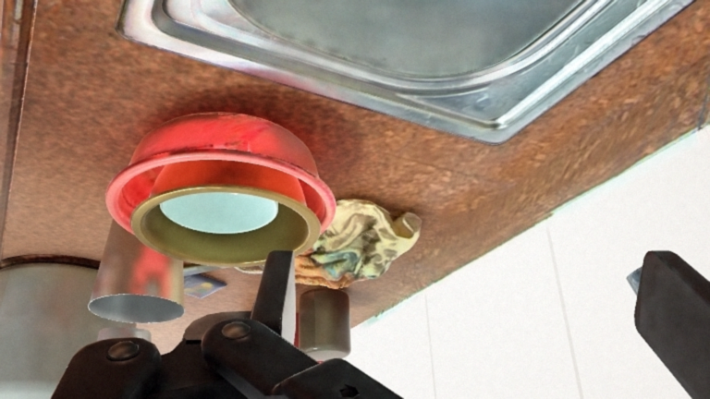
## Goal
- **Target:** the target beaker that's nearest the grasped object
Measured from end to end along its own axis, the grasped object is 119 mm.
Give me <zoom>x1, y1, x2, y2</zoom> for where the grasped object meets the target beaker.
<zoom>20, 200, 210, 390</zoom>
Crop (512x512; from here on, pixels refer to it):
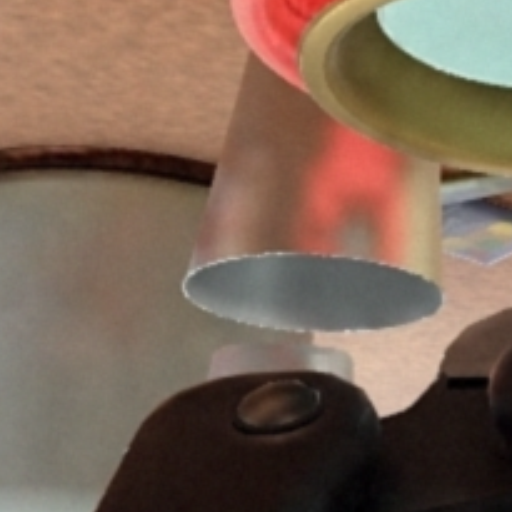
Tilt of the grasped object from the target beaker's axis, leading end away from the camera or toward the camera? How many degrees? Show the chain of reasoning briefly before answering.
If it were straight, the grasped object would be seen about 74° from end-on
It's seen about 83° from end-on
Its rear end leans 83 - 74 = 9° away from the camera, so its leading end points toward the camera
Final answer: Toward, 9°
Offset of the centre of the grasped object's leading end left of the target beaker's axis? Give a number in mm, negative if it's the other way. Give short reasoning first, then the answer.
Leading end at (285, 350), target beaker at (316, 295)
Gap along the axis ≈ 25.6 mm
Pushed straight in, it lands at (292, 294)
Its miss has a component of 24.1 px left
Scale that way ≈ 2.35 px/mm
Offset = 24.1 / 2.35 = 10.3 mm
Final answer: +10.3
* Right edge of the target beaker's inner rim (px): (442, 303)
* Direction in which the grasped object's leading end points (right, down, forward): [0.00, -0.95, 0.32]
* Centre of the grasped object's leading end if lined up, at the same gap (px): (309, 351)
